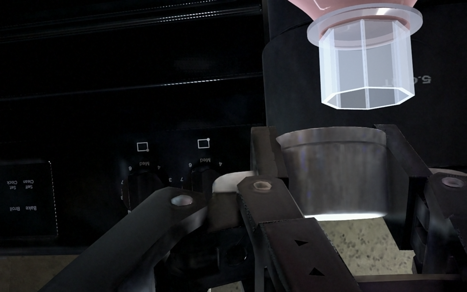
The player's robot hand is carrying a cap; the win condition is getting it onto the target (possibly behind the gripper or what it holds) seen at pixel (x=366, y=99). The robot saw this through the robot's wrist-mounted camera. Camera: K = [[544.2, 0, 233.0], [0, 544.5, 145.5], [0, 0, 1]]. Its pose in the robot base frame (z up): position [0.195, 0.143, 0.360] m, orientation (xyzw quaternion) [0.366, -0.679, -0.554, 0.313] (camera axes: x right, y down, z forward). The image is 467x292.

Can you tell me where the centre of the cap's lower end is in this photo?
[328, 137]
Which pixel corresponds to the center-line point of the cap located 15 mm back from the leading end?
[332, 188]
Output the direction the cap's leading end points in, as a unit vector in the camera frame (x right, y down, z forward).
[-0.03, -0.98, 0.20]
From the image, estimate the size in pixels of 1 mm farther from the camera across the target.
0.9
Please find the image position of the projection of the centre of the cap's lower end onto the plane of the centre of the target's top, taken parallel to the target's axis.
[326, 100]
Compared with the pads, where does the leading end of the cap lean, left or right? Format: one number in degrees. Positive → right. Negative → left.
0
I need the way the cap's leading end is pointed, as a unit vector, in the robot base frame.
[0.00, 0.01, -1.00]
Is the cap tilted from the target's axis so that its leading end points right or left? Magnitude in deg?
1 deg left
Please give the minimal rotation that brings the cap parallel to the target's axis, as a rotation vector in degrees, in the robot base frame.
[-1, 0, 0]
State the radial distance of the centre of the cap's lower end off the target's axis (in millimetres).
11.8
